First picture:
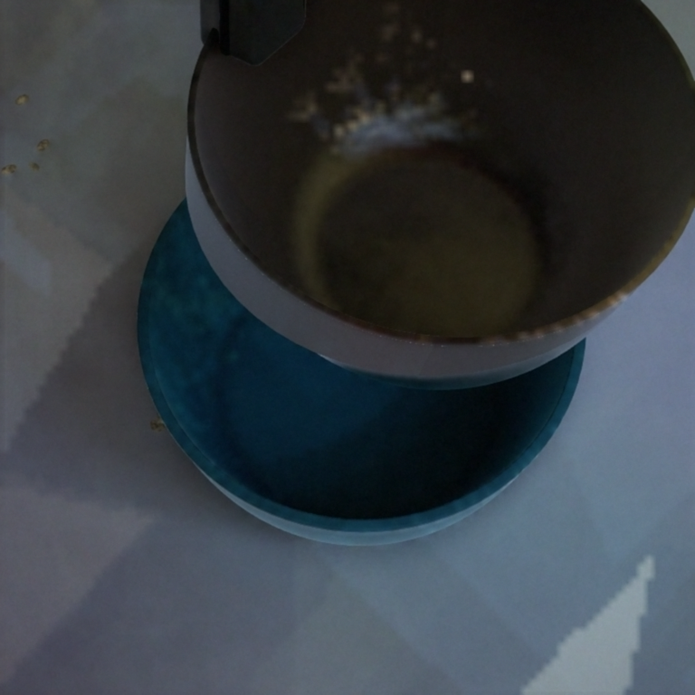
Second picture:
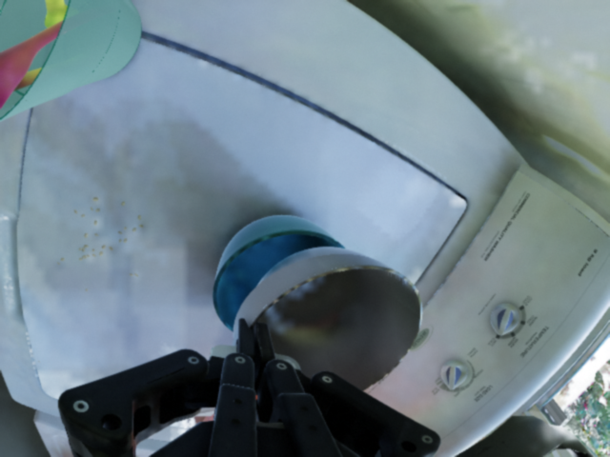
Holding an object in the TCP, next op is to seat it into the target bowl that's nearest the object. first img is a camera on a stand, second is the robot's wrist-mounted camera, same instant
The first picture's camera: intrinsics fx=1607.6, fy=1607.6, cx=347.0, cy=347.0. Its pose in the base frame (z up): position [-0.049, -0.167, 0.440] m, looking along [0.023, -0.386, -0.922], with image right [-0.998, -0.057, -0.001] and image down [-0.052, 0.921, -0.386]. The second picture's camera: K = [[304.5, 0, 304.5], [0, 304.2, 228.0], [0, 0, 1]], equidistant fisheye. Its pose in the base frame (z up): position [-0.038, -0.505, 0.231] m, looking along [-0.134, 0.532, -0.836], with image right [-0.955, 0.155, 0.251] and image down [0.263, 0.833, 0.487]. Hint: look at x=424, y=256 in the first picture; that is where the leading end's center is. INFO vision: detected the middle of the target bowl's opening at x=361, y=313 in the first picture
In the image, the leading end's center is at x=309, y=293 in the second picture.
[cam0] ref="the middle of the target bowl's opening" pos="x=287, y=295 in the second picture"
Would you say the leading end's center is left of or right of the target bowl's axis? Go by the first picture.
Right

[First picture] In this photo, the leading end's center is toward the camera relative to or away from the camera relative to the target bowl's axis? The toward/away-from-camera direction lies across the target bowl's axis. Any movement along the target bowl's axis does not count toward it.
Away

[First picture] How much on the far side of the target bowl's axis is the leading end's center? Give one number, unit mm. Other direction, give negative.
10.5

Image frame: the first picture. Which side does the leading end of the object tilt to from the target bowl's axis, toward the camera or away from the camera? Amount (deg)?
Toward, 6°

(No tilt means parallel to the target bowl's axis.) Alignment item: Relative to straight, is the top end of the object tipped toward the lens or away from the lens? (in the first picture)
The top end is tipped 6° away from the lens.
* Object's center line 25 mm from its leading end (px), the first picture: x=433, y=202
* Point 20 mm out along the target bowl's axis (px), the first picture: x=362, y=281
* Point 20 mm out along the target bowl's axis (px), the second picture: x=293, y=312
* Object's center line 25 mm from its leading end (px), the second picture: x=319, y=313
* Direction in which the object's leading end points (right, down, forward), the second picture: [-0.27, -0.39, 0.88]
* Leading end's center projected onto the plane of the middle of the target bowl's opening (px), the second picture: x=304, y=280
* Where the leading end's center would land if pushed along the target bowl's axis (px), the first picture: x=421, y=281

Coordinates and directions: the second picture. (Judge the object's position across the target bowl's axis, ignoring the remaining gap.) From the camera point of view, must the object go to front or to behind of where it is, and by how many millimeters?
To behind, 9.2 mm

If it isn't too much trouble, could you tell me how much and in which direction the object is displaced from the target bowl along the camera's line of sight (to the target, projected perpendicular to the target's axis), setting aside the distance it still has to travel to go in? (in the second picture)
9.2 mm toward the camera
